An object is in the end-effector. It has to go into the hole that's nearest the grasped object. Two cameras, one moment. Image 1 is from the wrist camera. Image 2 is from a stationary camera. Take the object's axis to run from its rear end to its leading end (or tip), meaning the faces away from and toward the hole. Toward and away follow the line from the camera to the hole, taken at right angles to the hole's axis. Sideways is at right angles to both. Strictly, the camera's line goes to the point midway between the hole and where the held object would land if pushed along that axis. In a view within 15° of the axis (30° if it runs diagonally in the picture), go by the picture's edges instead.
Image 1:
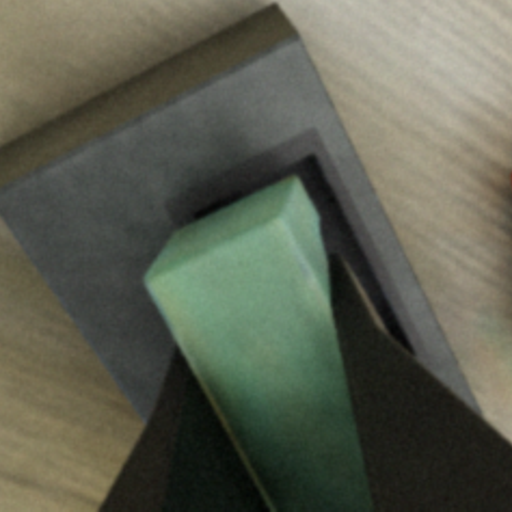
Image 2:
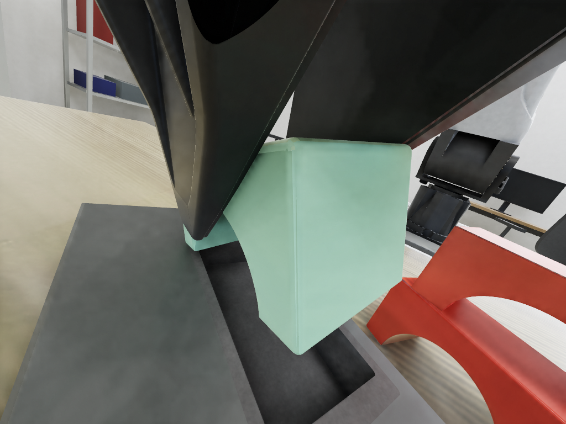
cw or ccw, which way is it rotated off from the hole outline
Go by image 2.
ccw
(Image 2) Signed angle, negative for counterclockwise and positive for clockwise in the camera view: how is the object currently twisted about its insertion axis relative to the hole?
-3°
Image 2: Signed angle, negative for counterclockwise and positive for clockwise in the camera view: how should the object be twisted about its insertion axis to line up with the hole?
3°
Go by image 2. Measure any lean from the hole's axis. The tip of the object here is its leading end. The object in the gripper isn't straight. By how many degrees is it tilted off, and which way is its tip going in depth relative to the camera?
6°, tip toward the camera
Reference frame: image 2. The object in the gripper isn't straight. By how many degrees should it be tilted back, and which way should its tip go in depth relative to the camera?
6°, tip away from the camera
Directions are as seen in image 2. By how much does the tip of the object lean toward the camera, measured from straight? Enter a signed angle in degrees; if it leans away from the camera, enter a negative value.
6°
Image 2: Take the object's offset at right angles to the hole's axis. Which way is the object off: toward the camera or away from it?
Toward the camera, 1.3 mm.
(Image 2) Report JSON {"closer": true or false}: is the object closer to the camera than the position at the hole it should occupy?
{"closer": true}
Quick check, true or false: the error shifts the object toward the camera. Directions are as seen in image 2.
True
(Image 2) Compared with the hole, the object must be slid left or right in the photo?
Right
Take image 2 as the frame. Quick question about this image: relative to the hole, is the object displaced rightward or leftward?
It's displaced leftward.
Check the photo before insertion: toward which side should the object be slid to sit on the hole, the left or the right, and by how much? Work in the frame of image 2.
The right, 3.8 mm
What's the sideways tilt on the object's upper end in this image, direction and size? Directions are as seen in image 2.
Left, 22°
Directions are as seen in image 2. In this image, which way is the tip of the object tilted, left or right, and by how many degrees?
Right, 22 degrees
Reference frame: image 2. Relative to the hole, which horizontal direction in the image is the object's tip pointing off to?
Right
